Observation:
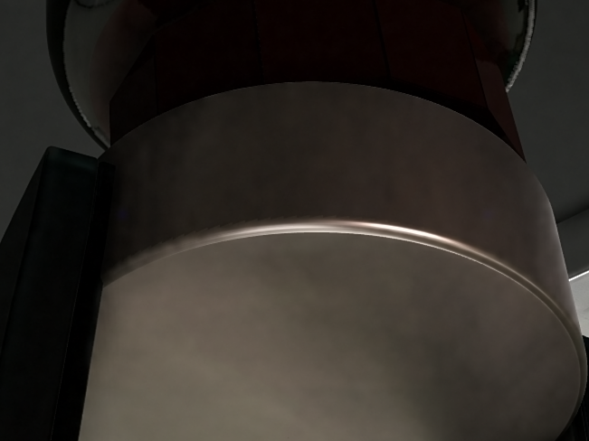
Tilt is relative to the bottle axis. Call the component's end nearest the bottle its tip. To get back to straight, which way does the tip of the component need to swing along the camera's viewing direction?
Toward the camera

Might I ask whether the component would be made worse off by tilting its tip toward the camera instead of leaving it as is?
No

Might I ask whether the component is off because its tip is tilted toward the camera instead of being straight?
No

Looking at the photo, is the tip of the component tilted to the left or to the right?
To the right.

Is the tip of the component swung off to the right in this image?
Yes.

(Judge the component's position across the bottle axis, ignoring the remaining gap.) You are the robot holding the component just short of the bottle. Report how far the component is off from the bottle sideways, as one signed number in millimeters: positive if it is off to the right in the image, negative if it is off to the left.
-2.5 mm

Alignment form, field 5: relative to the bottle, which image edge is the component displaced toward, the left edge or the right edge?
Left edge

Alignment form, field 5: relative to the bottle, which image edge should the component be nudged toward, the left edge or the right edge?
Right edge

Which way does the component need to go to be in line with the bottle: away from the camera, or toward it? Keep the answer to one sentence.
It needs to go away from the camera.

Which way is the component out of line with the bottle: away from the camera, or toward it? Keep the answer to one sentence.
It is out of line toward the camera.

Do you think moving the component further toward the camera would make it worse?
Yes
